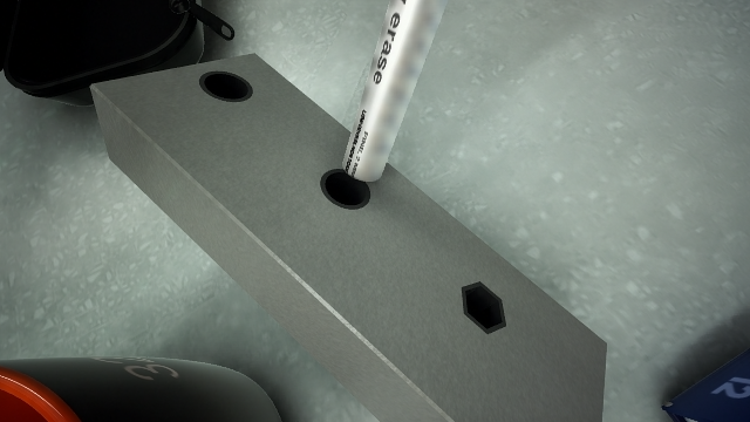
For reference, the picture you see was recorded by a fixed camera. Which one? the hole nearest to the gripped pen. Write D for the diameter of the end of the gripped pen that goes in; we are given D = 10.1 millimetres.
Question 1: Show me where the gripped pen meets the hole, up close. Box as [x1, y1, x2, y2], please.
[240, 20, 500, 280]
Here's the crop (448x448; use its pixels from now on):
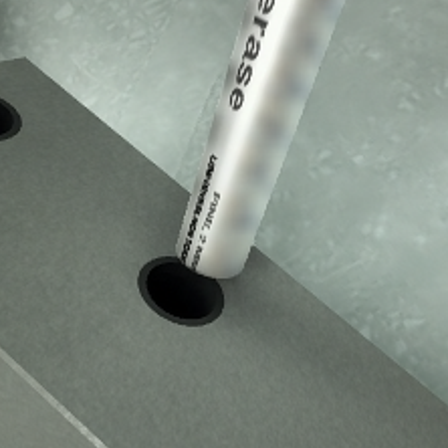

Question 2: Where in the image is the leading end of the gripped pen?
[208, 260]

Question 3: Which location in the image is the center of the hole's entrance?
[182, 290]

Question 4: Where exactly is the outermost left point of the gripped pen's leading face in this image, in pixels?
[175, 248]

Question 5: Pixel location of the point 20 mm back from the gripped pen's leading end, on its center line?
[253, 127]

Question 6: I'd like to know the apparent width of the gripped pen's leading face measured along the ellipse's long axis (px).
70

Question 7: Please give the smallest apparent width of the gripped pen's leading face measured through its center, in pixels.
34

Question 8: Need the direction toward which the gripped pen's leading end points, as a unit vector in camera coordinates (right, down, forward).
[-0.30, 0.76, 0.57]

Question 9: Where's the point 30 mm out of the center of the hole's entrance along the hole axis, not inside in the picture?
[270, 112]

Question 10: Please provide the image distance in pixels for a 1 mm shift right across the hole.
6.9

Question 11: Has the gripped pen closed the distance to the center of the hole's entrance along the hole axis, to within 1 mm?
no

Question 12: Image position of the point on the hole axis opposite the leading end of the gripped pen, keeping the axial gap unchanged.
[192, 269]

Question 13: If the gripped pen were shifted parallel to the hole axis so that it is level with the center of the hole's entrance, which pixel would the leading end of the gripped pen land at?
[198, 280]

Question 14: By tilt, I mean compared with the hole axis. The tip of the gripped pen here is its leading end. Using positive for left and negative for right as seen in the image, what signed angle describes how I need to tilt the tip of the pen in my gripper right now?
8°

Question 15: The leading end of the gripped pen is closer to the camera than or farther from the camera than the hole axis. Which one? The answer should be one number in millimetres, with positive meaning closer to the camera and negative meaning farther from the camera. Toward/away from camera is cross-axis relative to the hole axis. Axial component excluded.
-3

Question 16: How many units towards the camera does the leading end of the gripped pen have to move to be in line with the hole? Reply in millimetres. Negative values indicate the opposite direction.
3

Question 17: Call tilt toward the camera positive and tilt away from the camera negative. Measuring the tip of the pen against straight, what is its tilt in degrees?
+11°

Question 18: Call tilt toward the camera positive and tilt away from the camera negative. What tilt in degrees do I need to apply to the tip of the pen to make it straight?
-11°
